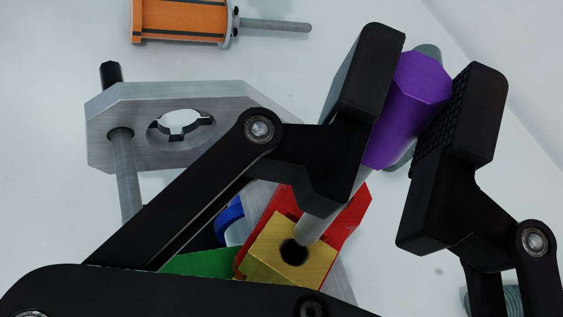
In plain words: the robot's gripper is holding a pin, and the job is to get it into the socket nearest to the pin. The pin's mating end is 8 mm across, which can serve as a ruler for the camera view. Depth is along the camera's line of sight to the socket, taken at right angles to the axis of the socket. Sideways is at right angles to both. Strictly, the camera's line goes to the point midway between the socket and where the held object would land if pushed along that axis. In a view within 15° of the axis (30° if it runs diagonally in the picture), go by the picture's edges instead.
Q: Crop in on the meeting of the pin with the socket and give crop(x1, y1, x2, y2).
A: crop(260, 190, 360, 290)
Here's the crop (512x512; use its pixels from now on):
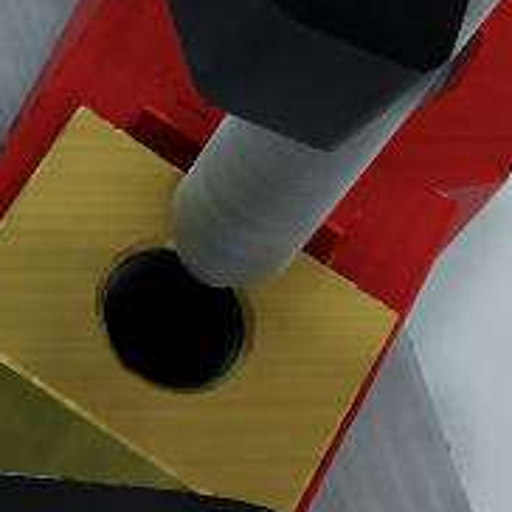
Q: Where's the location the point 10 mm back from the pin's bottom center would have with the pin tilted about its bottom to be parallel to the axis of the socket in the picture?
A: x=270, y=174
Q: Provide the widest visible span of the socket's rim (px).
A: 146
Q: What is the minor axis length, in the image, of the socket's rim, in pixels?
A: 125
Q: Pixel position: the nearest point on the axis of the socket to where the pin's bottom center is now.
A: x=193, y=290
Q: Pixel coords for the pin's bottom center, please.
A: x=216, y=249
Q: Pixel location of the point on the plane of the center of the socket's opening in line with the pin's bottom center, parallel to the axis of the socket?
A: x=196, y=275
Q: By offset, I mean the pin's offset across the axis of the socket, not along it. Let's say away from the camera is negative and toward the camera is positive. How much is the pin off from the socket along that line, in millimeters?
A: -3.2 mm
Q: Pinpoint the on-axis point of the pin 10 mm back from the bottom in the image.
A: x=267, y=178
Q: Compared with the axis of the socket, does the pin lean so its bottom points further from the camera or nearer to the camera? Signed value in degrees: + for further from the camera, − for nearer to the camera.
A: 2
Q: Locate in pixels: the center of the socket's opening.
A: x=175, y=315
